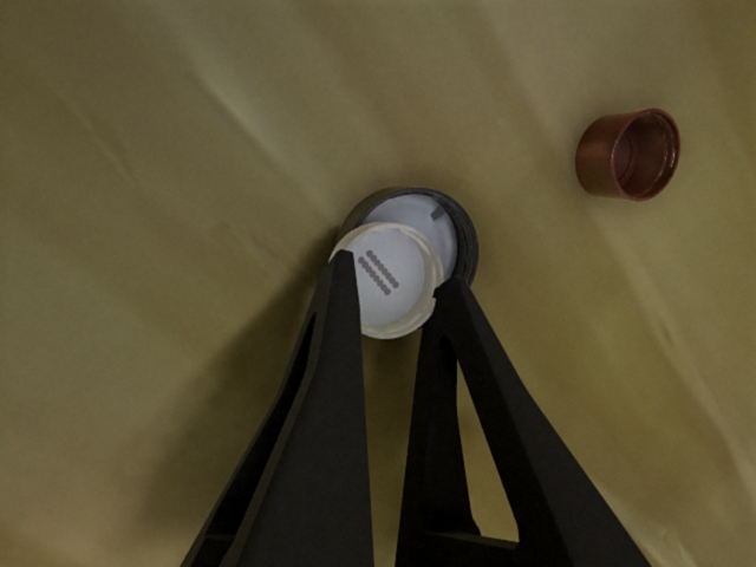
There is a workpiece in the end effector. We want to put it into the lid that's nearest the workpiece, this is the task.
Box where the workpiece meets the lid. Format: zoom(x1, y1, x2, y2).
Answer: zoom(70, 100, 500, 530)
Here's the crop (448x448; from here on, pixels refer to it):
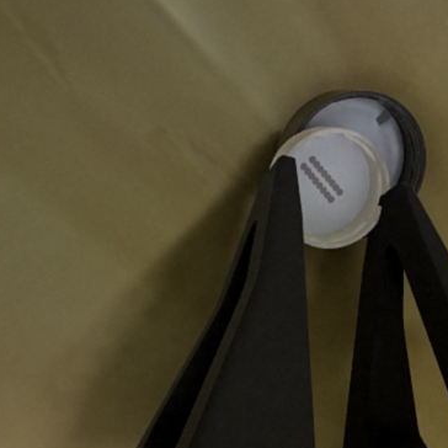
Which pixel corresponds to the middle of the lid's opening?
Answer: [359, 168]
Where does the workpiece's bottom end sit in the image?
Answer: [321, 182]
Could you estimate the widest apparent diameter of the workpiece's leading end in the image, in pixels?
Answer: 112 px
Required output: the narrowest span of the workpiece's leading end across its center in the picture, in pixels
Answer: 104 px
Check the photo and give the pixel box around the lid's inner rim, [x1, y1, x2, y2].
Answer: [289, 95, 423, 235]
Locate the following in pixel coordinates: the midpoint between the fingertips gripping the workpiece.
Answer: [338, 180]
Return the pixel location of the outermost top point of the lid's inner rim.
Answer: [361, 94]
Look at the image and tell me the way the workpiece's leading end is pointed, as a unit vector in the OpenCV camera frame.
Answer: [-0.32, -0.18, 0.93]
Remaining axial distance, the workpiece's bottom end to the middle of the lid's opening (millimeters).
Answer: 3.6 mm
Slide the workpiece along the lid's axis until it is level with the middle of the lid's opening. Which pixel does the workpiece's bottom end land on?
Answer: [317, 179]
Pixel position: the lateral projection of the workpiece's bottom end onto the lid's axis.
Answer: [364, 171]
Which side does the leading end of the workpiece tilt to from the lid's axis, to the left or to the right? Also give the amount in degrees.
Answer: 0°
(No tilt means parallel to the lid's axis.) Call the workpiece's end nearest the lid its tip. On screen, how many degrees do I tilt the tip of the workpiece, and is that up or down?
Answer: 5°, up
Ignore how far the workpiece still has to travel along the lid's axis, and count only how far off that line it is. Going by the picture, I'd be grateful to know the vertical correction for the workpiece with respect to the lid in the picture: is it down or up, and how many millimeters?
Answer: Up, 2.3 mm
